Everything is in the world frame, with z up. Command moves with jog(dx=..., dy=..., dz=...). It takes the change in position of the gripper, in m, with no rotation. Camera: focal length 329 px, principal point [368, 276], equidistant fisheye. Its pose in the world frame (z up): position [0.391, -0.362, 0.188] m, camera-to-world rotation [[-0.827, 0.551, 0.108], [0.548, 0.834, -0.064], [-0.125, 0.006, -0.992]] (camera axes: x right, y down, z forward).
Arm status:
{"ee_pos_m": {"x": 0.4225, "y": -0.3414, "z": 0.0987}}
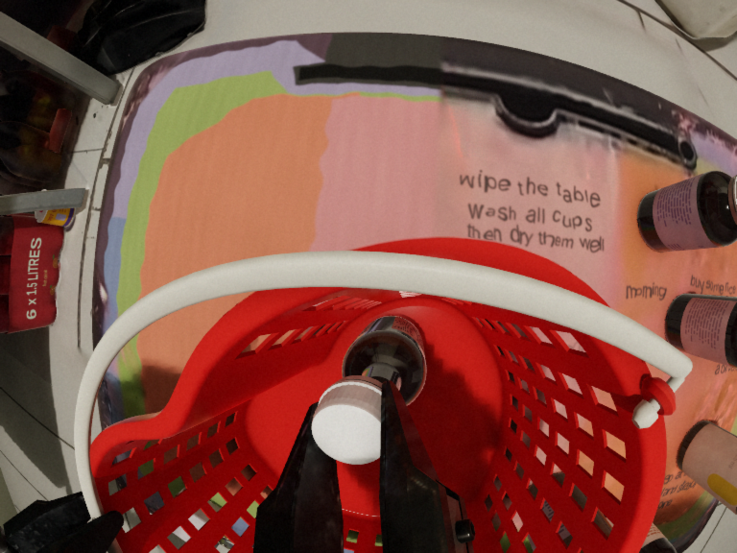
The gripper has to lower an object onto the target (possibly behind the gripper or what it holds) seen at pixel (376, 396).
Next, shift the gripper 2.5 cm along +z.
jog(dx=0.0000, dy=0.0000, dz=0.0250)
